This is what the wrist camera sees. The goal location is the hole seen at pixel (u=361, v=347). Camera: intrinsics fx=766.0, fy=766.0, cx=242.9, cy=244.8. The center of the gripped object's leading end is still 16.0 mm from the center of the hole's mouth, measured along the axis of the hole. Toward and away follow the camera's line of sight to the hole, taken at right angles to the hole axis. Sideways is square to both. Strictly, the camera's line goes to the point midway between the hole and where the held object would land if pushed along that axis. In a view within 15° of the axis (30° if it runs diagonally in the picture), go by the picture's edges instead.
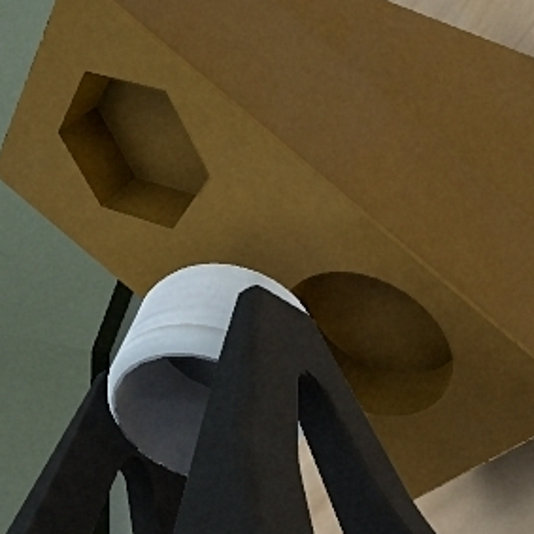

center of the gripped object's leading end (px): (230, 331)
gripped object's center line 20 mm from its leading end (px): (202, 413)
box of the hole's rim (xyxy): [279, 271, 453, 416]
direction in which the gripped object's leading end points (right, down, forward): [0.21, -0.57, 0.80]
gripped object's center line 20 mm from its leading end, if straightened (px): (172, 407)
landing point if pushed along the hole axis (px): (268, 280)
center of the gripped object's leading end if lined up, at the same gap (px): (330, 404)
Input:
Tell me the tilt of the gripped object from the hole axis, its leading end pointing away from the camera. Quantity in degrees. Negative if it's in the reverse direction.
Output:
7
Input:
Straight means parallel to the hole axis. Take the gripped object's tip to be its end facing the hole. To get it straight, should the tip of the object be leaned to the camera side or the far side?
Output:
Lean it 7° to the camera side.
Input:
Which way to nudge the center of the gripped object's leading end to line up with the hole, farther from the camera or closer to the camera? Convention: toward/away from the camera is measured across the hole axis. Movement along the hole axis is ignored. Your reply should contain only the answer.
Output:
farther
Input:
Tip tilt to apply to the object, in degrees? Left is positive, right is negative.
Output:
-14°
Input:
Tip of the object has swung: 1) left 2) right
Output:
1
